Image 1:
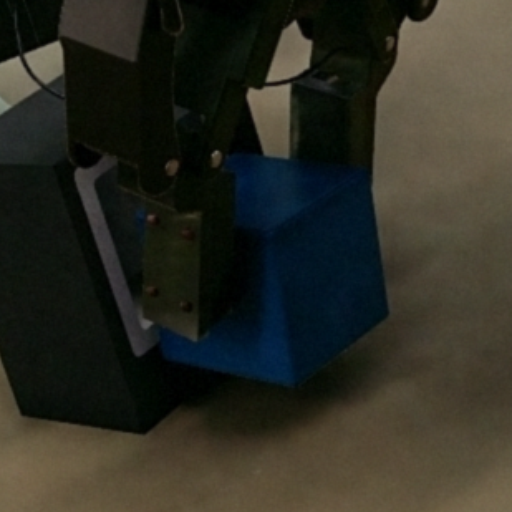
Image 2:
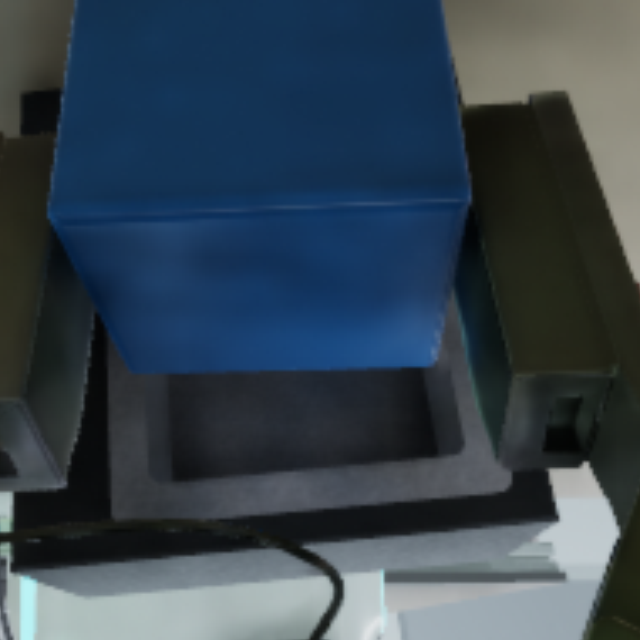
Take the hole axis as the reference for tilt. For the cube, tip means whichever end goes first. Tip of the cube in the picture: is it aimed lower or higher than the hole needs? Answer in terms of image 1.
higher

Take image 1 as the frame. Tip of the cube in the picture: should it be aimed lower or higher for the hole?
lower

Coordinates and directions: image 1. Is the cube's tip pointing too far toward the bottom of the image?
No

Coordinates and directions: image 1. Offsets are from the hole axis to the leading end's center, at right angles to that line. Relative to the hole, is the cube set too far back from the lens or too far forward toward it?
Too far back from the lens, 6.7 mm.

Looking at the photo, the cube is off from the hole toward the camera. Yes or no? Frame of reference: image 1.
No

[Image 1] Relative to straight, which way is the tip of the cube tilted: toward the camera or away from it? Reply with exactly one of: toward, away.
toward

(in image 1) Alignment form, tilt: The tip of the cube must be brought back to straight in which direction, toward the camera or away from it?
The tip must be brought back 3° away from the camera.

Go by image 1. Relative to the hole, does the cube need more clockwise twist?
No.

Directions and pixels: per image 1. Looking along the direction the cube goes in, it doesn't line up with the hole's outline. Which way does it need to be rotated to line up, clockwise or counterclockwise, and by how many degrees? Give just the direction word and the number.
counterclockwise 5

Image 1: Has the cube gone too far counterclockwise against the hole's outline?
No

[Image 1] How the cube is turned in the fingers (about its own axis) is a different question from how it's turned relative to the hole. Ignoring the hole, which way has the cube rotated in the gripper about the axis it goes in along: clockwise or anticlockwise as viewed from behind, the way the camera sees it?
clockwise

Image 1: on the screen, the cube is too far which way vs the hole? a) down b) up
a

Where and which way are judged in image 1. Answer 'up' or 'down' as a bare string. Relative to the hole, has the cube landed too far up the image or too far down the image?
down
